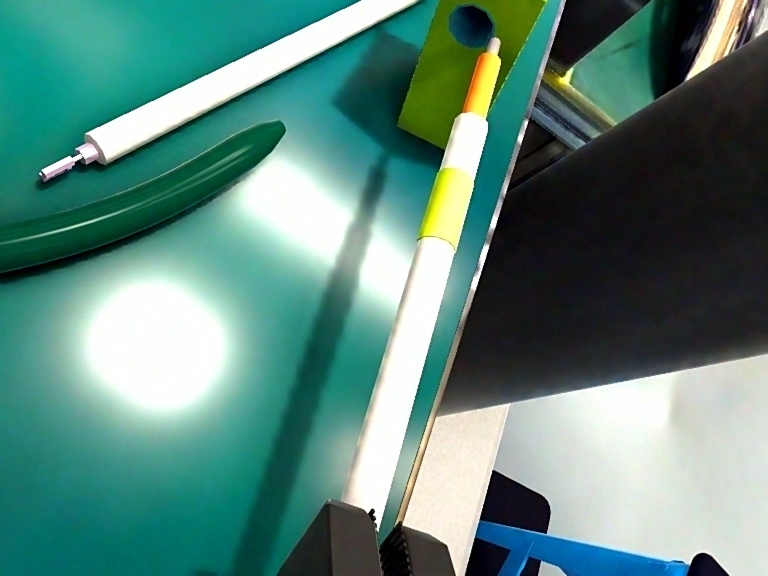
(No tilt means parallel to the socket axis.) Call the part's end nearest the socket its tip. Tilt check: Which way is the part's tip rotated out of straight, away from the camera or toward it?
The tip is rotated 5° toward the camera.
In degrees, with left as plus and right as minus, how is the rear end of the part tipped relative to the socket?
-9°
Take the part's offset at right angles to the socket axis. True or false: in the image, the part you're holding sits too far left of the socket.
False
